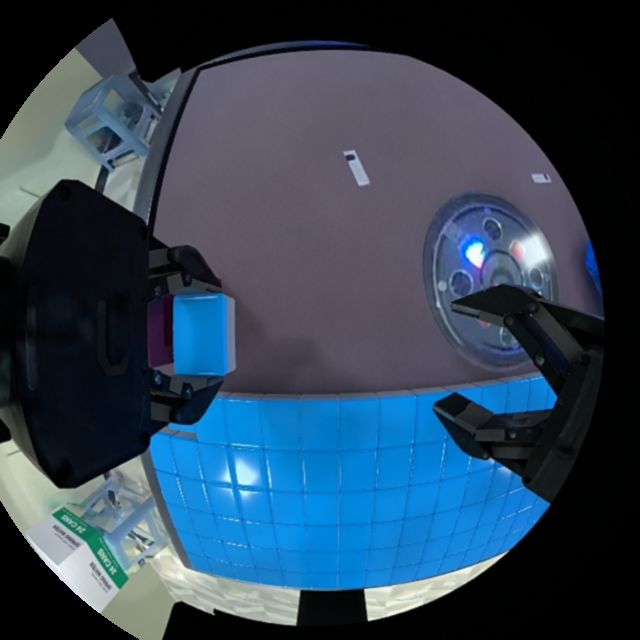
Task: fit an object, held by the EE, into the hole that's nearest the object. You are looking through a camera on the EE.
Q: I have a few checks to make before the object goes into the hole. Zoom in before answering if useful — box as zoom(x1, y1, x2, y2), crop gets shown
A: zoom(80, 180, 310, 410)
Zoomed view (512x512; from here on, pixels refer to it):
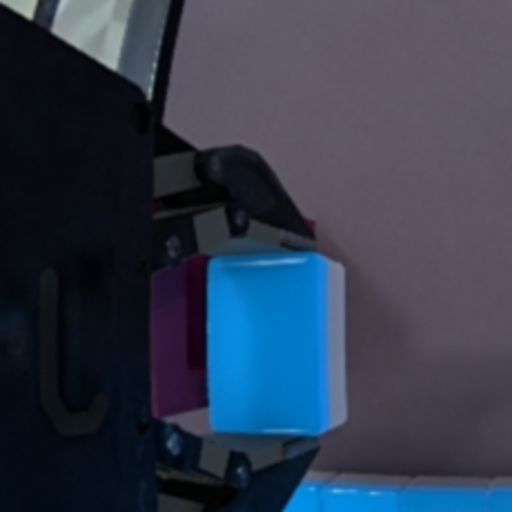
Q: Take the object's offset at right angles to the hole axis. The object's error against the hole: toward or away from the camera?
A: Toward
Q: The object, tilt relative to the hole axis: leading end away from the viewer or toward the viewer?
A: Toward
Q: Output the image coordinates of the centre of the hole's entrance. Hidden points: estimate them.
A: [211, 290]
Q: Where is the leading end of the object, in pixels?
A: [226, 344]
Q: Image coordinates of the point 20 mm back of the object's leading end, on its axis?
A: [282, 344]
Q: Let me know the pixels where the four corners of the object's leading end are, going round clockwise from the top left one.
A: [207, 257], [246, 268], [248, 419], [209, 431]
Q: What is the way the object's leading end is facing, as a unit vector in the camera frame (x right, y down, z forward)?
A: [-1.00, 0.02, -0.03]
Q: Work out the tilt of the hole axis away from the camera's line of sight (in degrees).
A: 55
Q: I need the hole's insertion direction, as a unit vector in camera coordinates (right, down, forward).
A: [-1.00, 0.03, 0.03]
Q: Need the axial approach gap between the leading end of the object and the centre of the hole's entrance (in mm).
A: 9.3
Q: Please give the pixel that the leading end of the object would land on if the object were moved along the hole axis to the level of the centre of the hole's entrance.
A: [203, 344]
